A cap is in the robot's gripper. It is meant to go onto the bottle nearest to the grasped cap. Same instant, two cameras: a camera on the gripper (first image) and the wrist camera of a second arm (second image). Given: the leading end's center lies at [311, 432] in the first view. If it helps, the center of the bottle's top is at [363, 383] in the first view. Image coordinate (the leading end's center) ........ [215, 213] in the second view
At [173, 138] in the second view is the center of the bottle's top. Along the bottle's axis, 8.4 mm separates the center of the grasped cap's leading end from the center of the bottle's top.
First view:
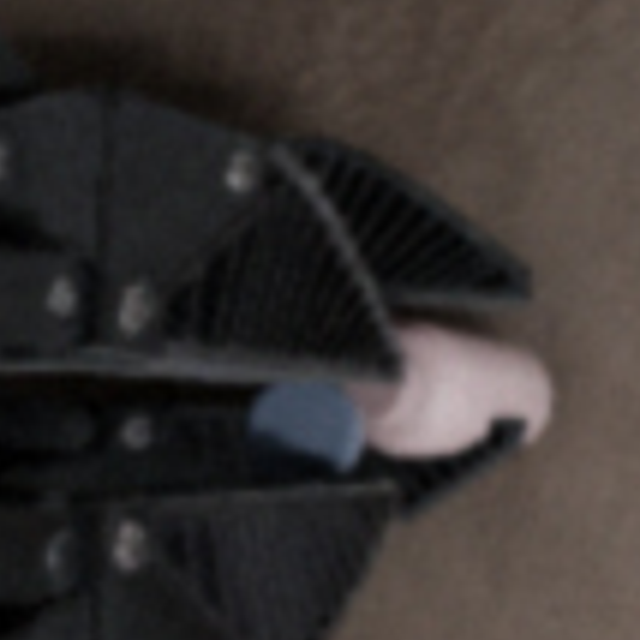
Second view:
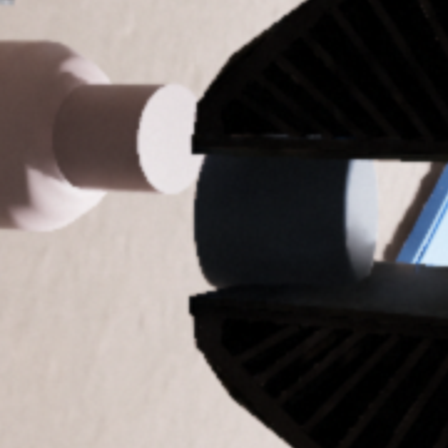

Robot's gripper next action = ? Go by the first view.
Tilt the cap's back end 17° further from the camera, pivoting on its leading end. Move the cap 7 mm toward the top of the picture and 4 mm nearer to the camera. Then slide it straight on.
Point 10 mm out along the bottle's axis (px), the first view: [336, 380]
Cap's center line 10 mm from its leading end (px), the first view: [303, 432]
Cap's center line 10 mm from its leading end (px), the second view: [313, 214]
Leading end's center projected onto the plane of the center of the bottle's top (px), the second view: [147, 210]
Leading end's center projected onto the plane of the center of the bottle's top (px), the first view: [334, 432]
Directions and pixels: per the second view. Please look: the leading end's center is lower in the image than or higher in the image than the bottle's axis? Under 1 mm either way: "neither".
Lower
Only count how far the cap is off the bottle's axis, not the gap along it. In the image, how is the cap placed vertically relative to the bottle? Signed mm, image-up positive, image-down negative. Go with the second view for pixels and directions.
-7 mm
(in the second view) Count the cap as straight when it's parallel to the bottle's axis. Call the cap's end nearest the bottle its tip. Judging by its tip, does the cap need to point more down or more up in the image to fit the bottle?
up
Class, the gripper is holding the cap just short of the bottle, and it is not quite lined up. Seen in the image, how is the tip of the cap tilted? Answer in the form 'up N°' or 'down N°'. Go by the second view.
down 2°
